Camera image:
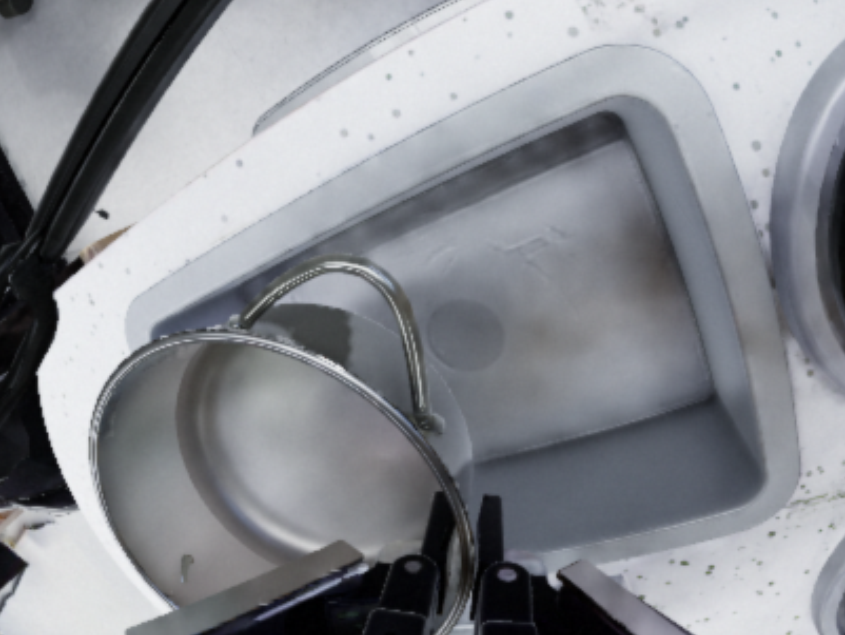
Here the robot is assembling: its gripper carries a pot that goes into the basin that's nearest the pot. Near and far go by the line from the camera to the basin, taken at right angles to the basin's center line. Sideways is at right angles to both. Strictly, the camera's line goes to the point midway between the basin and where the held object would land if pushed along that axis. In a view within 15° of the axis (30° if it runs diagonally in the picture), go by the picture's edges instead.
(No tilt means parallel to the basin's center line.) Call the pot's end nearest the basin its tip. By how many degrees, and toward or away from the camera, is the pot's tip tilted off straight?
9.5 degrees, away from the camera.
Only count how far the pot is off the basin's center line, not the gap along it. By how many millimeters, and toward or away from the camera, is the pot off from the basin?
28.0 mm away from the camera.
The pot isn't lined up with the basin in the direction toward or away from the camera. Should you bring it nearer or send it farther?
Nearer
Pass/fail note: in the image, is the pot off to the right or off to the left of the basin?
Off to the left
